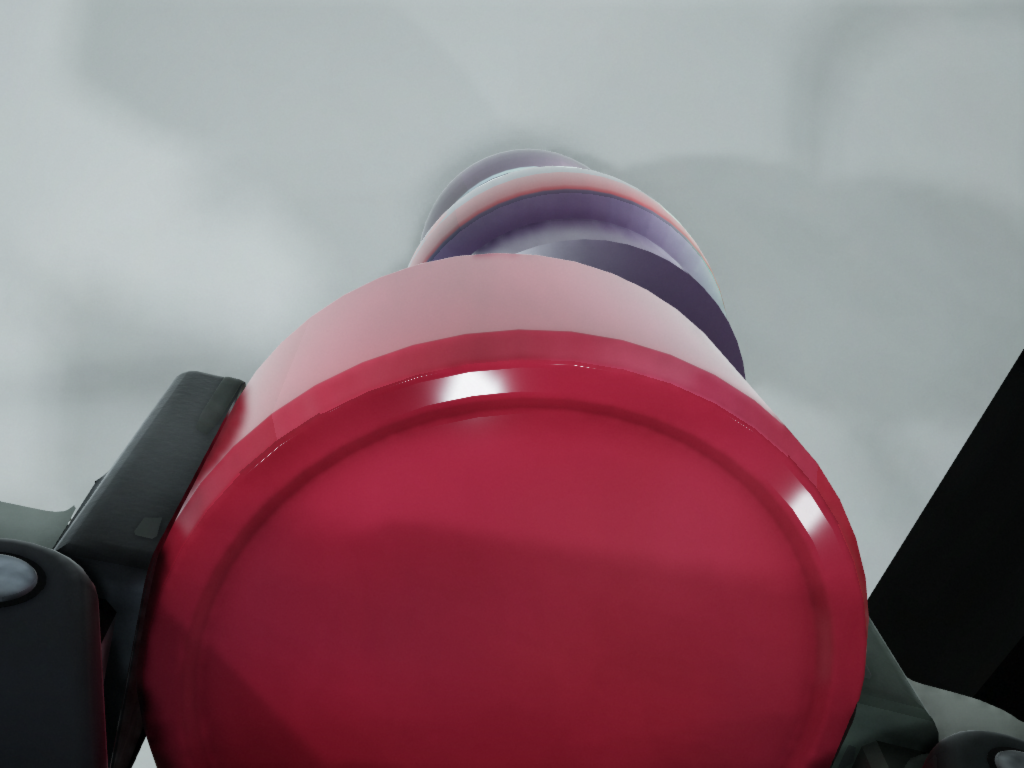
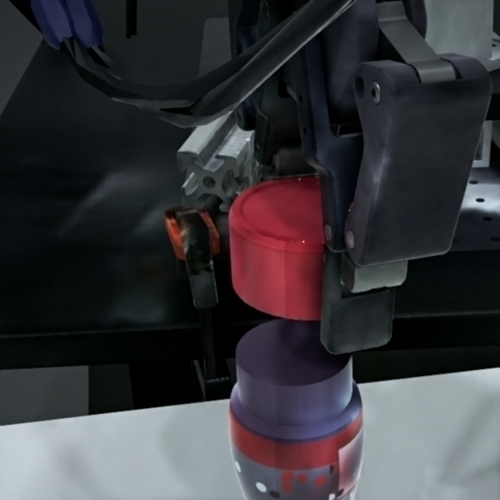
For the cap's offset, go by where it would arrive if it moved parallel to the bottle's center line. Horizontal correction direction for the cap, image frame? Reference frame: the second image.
left
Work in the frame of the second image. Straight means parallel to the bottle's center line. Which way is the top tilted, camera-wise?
Away from the camera.
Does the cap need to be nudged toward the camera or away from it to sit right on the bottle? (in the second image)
Away from it
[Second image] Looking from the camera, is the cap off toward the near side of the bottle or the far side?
Near side
